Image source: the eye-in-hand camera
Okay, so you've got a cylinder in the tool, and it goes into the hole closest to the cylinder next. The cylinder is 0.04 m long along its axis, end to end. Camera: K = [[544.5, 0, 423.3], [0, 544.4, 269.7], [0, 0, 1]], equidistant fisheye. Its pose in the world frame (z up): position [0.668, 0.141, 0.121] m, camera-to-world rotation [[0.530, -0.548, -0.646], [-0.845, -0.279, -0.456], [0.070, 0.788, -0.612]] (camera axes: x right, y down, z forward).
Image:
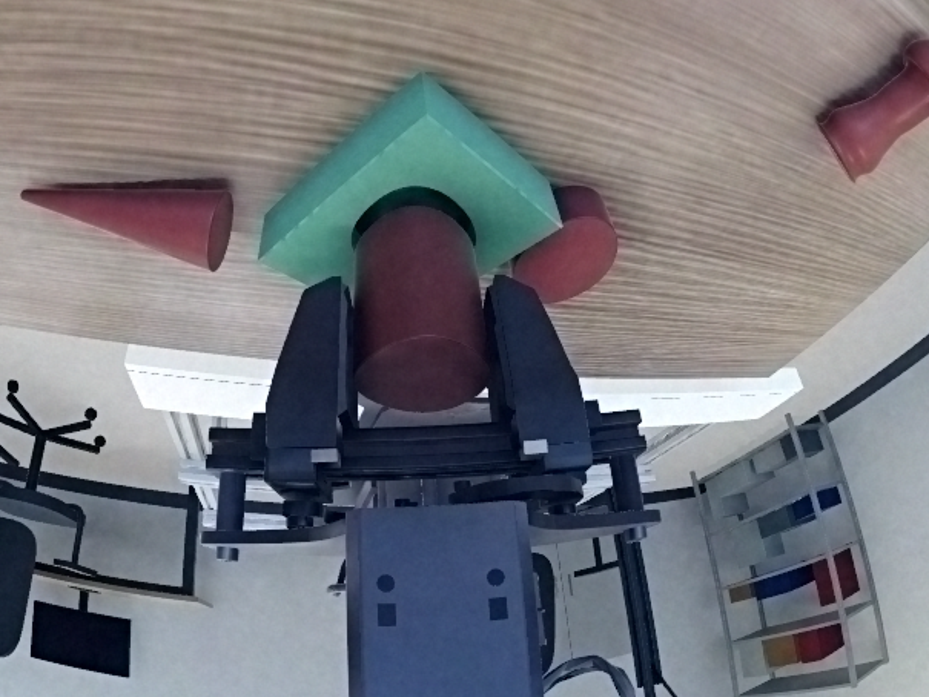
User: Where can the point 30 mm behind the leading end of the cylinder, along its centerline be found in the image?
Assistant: (425, 344)
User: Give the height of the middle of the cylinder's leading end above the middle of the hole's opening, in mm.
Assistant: 2 mm
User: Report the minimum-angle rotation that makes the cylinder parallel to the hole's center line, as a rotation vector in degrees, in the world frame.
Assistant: [0, -1, 0]
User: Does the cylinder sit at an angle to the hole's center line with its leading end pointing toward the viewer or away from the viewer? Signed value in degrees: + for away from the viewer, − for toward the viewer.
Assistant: 1
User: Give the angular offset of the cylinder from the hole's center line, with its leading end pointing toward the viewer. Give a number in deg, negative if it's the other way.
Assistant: -1
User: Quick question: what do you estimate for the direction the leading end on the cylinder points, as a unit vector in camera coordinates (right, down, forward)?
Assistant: [-0.08, -0.78, 0.62]
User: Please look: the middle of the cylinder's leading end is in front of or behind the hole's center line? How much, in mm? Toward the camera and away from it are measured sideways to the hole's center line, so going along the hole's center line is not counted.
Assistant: behind, 3 mm
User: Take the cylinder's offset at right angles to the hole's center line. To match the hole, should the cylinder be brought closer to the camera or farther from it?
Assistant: Closer
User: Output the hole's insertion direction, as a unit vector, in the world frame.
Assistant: [0.00, 0.00, -1.00]
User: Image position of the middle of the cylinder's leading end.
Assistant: (417, 254)
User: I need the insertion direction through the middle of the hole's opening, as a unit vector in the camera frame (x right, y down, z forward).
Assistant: [-0.07, -0.79, 0.61]
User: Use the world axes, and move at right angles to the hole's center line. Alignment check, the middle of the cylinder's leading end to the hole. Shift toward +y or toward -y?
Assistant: +y
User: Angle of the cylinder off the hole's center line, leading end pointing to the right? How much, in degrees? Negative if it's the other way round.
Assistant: 0
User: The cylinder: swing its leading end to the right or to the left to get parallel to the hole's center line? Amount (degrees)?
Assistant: 0 degrees
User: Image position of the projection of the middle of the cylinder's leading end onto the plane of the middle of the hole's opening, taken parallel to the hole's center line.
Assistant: (416, 248)
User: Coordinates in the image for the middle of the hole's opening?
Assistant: (416, 241)
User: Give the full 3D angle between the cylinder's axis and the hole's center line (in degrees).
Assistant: 1 degree
